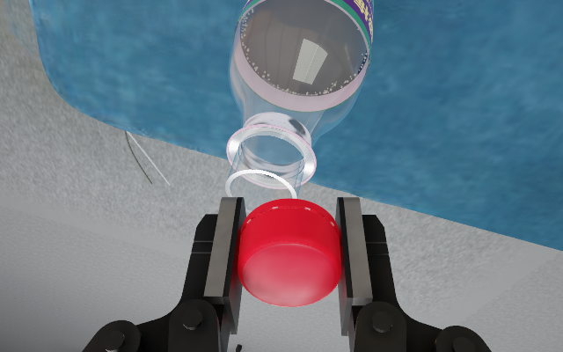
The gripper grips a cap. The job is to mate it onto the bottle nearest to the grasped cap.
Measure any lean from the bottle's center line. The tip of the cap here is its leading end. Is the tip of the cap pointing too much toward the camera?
No
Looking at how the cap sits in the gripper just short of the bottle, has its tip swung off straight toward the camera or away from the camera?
Its tip has swung 14° away from the camera.
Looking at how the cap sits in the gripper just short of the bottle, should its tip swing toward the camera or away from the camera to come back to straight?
Its tip should swing 14° toward the camera.
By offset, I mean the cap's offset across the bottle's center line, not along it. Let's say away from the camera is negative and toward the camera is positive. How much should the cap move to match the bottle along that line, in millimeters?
-2.0 mm
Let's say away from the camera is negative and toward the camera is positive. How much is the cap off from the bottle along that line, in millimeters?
+2.0 mm
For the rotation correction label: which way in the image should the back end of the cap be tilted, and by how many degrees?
Left, 7°
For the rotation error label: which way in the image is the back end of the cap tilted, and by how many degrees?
Right, 7°
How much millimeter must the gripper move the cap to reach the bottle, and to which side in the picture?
12.4 mm to the left
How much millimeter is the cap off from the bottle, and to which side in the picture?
12.4 mm to the right
